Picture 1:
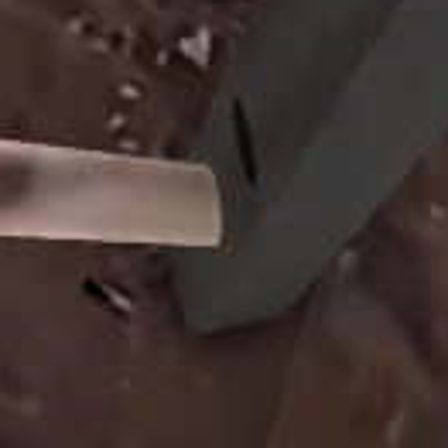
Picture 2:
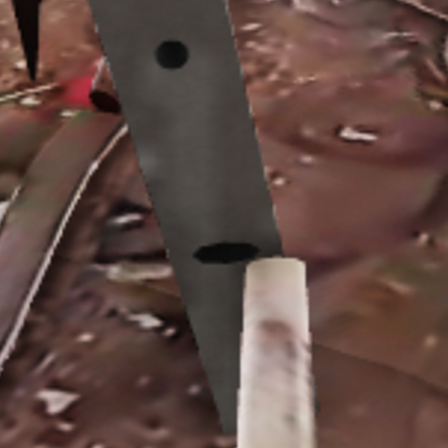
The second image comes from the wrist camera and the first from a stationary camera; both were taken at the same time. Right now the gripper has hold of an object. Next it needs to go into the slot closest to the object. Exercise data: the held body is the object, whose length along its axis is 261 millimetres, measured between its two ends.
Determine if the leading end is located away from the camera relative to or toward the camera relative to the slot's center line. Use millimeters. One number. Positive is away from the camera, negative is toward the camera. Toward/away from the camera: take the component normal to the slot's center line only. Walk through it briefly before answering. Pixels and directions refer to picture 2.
Picture 2: leading end at [275, 265], slot at [226, 253]
Picture 1: leading end at [213, 205], slot at [244, 142]
Let g be the gap along the axis, d the offset away from picture 2's camera, and s the offset to the right in picture 2
s ≈ 11.3 mm
In picture 2 it looks 4.6 mm out along the axis: 0.67 g + 0.74 d - 0.02 s = 4.6
In picture 1 it looks 6.2 mm out along the axis: 0.94 g + 0.31 d - 0.14 s = 6.2
Solving: g = 8.7 mm, d = -1.4 mm
=> -1.4
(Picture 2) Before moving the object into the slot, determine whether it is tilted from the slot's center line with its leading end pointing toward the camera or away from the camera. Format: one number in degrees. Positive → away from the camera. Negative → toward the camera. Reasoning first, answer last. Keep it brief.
Leading end at [275, 265]
50 mm back along its center line: [276, 381]
If it were straight, that would be at [309, 435]
The difference has a component of 48.9 px toward the camera
At about 3.34 px/mm, that's 48.9 / 3.34 = 14.6 mm
Its tail end leans asin(14.6 / 50) = 17° that way, so its leading end points away from the camera
=> 17
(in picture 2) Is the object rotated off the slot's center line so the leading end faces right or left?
right
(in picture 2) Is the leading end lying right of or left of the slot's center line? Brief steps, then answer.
Leading end at [275, 265], slot at [226, 253]
Gap along the axis ≈ 8.7 mm
Pushed straight in, it lands at [270, 241]
Its miss has a component of 45.5 px right
Scale that way ≈ 4.03 px/mm
Offset = 45.5 / 4.03 = 11.3 mm
=> right
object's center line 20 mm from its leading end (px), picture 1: [95, 195]
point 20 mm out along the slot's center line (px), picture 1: [127, 153]
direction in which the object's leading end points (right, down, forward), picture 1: [0.74, 0.06, 0.67]
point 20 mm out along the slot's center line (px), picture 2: [234, 310]
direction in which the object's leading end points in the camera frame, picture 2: [0.03, -0.30, 0.95]
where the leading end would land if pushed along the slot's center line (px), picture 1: [262, 198]
